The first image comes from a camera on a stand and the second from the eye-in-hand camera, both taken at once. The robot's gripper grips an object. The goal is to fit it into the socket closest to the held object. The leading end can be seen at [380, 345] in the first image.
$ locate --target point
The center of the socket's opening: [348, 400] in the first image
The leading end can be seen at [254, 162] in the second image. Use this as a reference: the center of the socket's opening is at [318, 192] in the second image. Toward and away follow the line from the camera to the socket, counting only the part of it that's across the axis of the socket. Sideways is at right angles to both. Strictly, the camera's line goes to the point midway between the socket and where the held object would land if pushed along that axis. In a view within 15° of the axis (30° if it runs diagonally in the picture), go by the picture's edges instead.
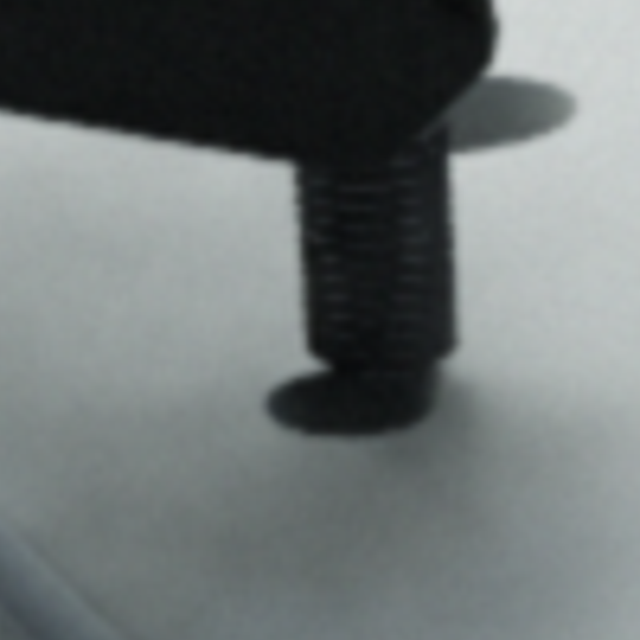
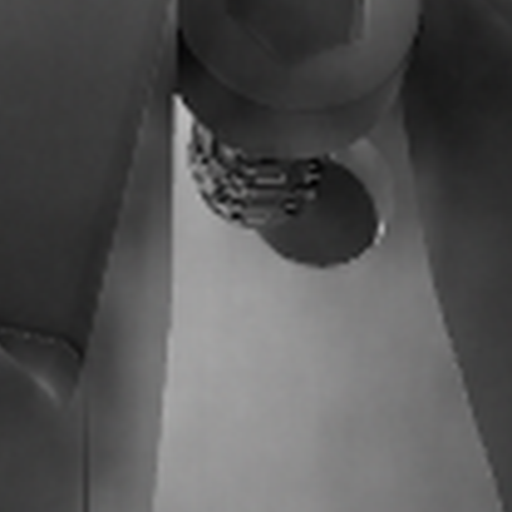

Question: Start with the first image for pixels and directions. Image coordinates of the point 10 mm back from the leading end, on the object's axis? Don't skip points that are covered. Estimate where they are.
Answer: [372, 201]
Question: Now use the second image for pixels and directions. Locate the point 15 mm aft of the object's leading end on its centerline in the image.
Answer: [274, 78]
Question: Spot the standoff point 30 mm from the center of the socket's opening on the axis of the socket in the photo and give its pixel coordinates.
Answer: [351, 60]
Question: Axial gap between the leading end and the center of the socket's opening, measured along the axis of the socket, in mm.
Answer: 1.9 mm
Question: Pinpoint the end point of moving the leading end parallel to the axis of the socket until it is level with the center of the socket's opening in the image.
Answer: [253, 169]
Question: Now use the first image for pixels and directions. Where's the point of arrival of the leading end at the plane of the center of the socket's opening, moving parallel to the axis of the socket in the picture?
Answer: [384, 371]
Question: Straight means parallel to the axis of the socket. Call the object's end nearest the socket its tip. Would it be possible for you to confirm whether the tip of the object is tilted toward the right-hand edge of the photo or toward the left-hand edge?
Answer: It is tilted toward the left-hand edge.
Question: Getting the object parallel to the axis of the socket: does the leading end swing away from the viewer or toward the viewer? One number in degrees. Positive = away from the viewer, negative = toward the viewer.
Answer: -4
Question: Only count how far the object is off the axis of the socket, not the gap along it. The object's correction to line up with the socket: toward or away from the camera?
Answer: Toward
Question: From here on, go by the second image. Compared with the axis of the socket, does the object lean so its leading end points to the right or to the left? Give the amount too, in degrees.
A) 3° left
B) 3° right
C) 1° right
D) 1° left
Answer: A
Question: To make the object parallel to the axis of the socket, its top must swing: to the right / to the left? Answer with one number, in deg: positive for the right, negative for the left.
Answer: -3
